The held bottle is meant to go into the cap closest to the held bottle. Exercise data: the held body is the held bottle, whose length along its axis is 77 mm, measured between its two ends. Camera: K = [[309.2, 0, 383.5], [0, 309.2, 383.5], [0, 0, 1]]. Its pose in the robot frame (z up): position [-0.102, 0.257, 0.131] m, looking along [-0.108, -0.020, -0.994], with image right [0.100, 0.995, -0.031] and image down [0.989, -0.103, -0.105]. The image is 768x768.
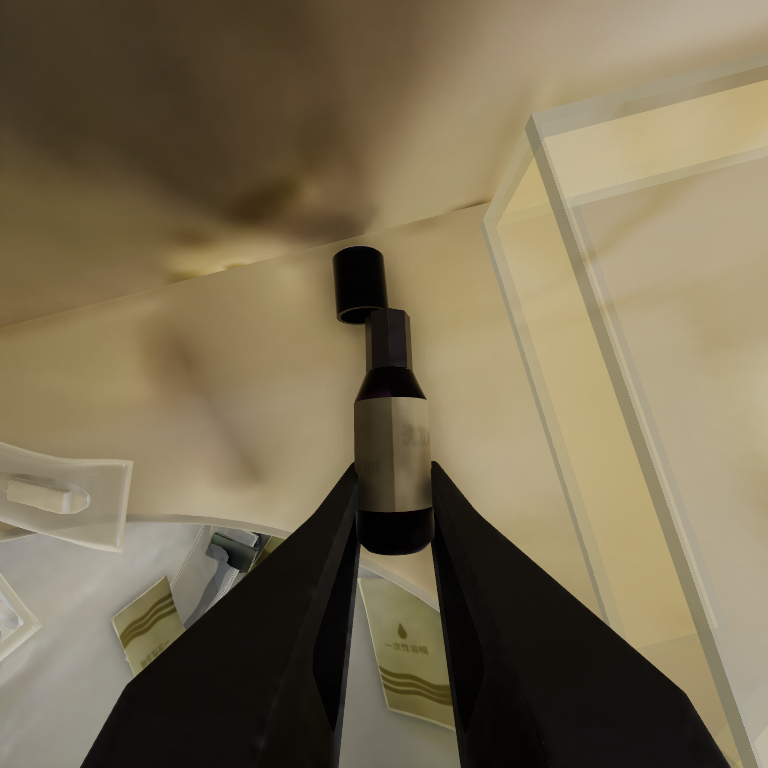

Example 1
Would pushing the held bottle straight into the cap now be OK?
No. Tilt the held bottle's rear end 3.9 deg right and 5.9 deg away from the camera, pivoting on its leading end. Move the held bottle 9.1 mm left and 7.4 mm away from the camera. Then guide it straight in.

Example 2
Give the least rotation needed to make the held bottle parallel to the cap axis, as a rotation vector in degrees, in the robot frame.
[0, 6, 4]

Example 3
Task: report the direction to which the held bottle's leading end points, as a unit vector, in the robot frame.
[-0.99, 0.06, -0.11]

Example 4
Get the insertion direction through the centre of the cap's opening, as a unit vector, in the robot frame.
[-1.00, 0.00, -0.01]

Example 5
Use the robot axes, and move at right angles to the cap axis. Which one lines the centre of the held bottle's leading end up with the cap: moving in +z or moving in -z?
-z
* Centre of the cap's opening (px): (363, 316)
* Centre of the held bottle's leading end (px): (387, 318)
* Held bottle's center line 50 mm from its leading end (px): (392, 456)
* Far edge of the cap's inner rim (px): (364, 323)
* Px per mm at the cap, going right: 2.5
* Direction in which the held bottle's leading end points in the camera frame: [-0.03, -0.98, 0.22]
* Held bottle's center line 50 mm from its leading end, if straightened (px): (401, 455)
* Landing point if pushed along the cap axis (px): (386, 307)
